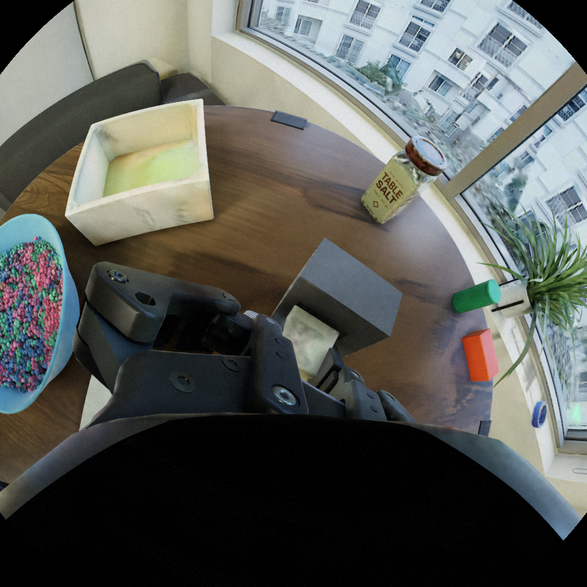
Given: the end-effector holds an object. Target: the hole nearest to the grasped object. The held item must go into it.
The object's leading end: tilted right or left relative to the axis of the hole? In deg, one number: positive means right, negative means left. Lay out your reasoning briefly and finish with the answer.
Leading end at (310, 326)
10 mm back along its center line: (302, 340)
If it were straight, that would be at (302, 340)
The difference has a component of 0.6 px left
At about 1.7 px/mm, that's 0.6 / 1.7 = 0.4 mm
Its tail end leans asin(0.4 / 10) = 2° that way, so its leading end points right
Answer: +2

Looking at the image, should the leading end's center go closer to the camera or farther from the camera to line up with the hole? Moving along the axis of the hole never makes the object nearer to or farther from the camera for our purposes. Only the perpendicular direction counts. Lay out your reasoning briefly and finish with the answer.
Leading end at (310, 326), hole at (312, 327)
Gap along the axis ≈ 3.0 mm
Pushed straight in, it lands at (312, 322)
Its miss has a component of 3.7 px closer to the camera
Scale that way ≈ 0.74 px/mm
Offset = 3.7 / 0.74 = 5.0 mm
Answer: Farther

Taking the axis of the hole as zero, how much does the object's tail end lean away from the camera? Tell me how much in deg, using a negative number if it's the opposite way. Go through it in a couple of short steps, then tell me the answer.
If it were straight, the object would be seen about 63° from end-on
It's seen about 65° from end-on
Its tail end leans 65 - 63 = 2° farther from the camera, so its leading end points closer to the camera
Answer: +2
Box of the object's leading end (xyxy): [284, 303, 340, 346]
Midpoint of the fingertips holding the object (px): (297, 341)
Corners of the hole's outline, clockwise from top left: (299, 301), (349, 334), (323, 348), (281, 321)
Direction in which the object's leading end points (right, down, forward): [0.49, -0.72, 0.49]
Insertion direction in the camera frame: [0.45, -0.72, 0.52]
